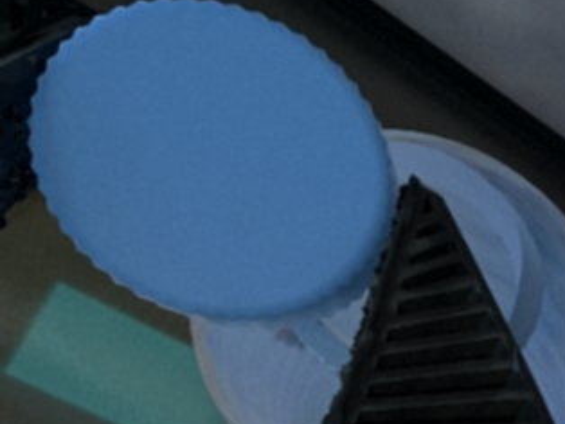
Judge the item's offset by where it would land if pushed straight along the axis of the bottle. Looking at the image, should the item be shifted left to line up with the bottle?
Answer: No

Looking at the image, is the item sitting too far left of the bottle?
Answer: Yes

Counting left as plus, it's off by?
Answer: 15 mm

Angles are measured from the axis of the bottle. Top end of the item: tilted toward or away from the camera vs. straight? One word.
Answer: toward

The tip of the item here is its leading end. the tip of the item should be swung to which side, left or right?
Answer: left

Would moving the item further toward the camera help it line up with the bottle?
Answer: Yes
